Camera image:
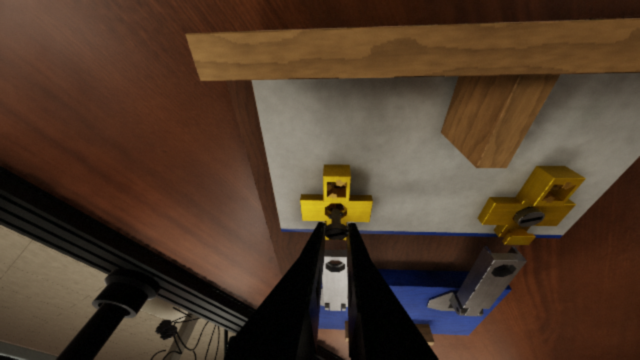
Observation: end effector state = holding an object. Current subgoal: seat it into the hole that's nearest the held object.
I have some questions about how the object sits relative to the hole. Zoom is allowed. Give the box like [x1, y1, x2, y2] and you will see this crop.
[270, 150, 370, 250]
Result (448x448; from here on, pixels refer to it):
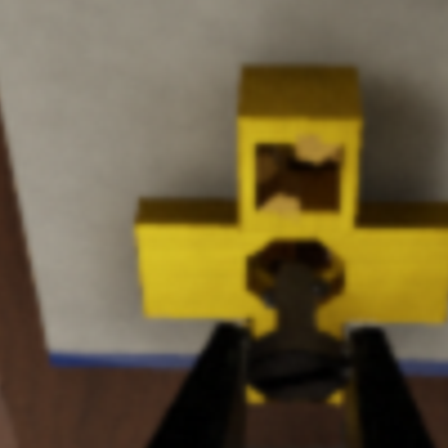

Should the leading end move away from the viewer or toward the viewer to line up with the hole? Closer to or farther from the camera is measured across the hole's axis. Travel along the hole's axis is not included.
Away

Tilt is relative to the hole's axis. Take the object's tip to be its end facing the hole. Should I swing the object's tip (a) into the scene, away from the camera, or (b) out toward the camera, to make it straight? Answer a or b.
a

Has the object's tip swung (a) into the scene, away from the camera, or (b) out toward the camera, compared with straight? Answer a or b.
b
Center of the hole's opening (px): x=295, y=275
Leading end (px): x=294, y=268
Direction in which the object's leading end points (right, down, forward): [0.03, -0.74, 0.67]
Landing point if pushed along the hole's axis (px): x=294, y=266
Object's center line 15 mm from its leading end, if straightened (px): x=295, y=344
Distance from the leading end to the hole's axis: 0.002 m
